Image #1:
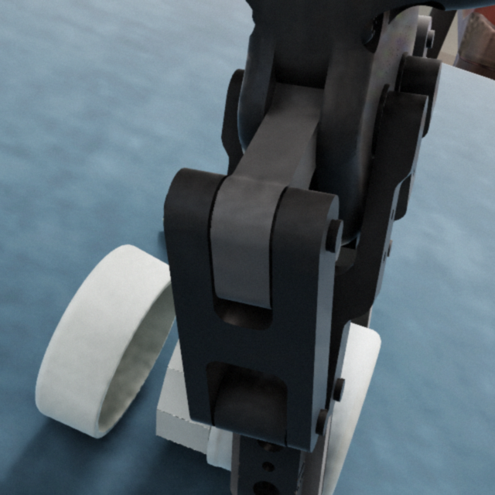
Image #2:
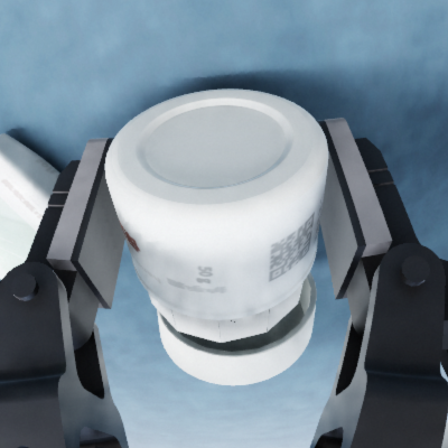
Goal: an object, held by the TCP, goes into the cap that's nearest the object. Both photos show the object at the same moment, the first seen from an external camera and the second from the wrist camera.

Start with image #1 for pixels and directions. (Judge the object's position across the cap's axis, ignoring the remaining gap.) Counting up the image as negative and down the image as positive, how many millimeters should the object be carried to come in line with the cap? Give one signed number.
+4.8 mm
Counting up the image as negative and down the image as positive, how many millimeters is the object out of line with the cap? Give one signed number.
-4.8 mm
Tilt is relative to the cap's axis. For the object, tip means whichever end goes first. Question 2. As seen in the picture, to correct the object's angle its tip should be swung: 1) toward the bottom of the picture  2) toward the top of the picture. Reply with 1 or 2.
2
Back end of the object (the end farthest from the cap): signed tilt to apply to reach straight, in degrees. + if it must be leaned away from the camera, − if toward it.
4.7°
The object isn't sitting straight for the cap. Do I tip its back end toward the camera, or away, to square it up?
Away
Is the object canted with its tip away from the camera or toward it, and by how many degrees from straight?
Tip away from the camera, 4.7°
